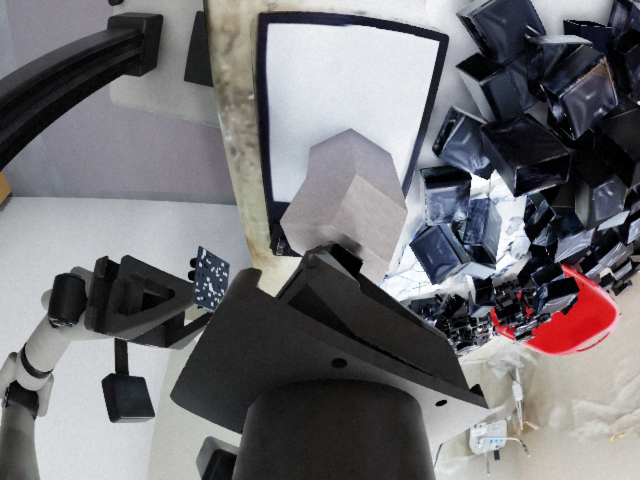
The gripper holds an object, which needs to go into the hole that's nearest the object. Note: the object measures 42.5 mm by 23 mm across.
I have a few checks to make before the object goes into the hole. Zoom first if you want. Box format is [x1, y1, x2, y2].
[260, 210, 390, 340]
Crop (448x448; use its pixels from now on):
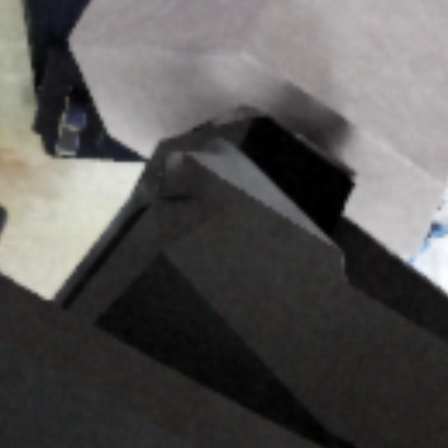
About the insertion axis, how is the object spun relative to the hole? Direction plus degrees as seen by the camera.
CW 7°
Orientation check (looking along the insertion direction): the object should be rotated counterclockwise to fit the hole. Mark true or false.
True
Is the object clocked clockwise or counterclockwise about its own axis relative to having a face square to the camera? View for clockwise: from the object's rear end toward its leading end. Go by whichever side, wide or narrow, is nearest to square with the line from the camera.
clockwise
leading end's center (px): (251, 157)
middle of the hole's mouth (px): (252, 158)
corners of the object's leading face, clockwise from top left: (156, 137), (265, 109), (362, 180), (240, 195)
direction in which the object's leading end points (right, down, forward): [0.43, -0.82, 0.37]
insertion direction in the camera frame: [0.42, -0.83, 0.36]
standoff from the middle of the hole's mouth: 0.8 mm
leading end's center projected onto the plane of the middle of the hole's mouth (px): (253, 154)
